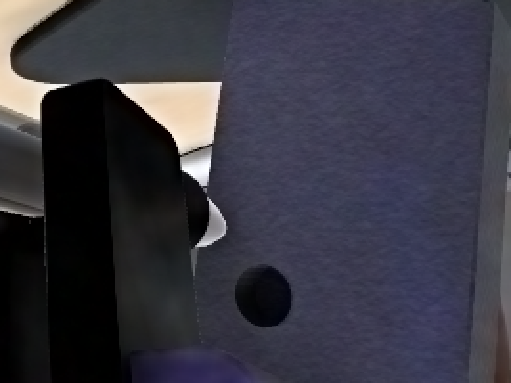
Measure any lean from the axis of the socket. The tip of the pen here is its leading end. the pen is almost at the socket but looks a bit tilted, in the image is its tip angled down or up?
its tip is angled down.
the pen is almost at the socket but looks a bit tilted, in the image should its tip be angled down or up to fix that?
its tip should be angled up.
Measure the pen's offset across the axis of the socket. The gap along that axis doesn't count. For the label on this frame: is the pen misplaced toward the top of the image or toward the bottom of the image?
Top
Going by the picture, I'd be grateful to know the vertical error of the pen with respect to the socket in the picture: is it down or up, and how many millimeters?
Up, 10.1 mm
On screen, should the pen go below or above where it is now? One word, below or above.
below
